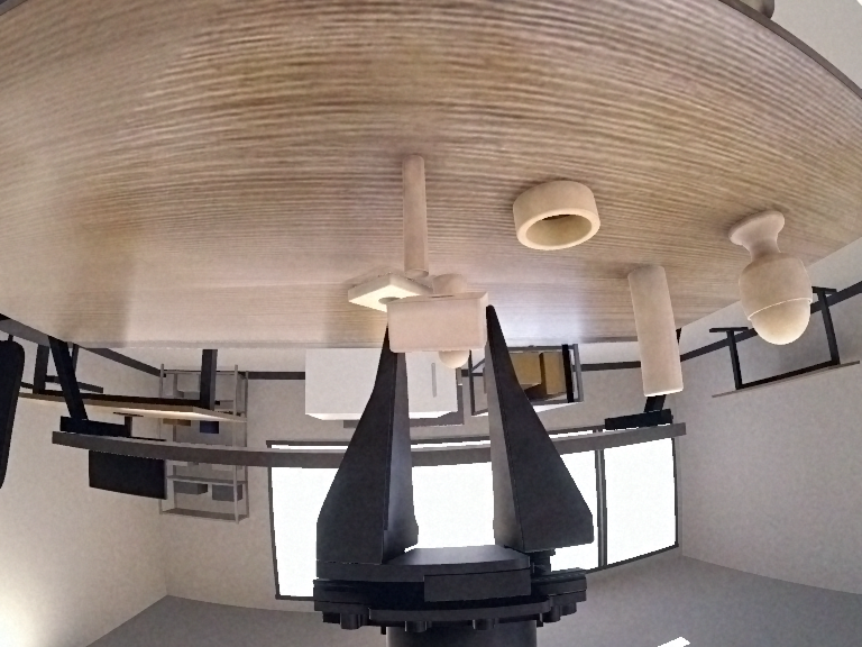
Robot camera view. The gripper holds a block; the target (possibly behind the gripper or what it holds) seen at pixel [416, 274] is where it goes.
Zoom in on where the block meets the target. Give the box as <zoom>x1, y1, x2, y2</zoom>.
<zoom>360, 200, 520, 360</zoom>
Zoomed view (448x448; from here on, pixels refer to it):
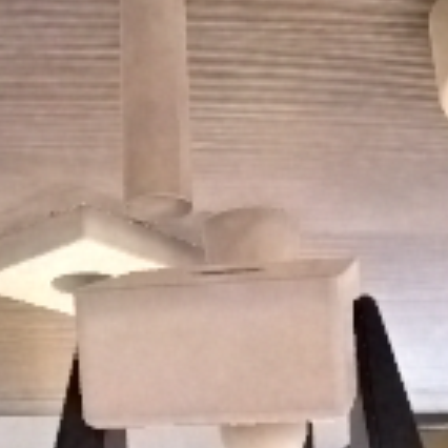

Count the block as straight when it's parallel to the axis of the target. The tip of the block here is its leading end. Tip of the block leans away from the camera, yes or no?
No

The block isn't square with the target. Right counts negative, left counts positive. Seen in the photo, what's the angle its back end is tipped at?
-2°

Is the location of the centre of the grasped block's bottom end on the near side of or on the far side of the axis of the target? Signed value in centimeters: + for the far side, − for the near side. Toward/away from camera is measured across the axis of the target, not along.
-0.25

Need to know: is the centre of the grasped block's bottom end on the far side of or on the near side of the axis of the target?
Near side

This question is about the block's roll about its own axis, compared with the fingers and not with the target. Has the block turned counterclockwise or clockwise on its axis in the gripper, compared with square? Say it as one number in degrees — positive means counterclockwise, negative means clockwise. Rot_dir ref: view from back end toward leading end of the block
9

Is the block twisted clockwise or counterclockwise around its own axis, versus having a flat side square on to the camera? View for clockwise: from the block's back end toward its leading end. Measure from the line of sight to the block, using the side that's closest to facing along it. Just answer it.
Counterclockwise
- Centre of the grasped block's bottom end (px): (225, 271)
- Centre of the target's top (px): (158, 210)
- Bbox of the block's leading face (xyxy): [68, 256, 358, 290]
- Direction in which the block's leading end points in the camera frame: [-0.07, -0.99, -0.13]
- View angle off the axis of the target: 67°
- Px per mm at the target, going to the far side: 3.1
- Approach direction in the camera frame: [-0.04, -0.96, 0.27]
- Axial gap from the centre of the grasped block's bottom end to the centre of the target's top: 0.93 cm
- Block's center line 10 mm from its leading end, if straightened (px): (229, 352)
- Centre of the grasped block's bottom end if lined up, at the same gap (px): (161, 281)
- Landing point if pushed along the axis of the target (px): (221, 199)
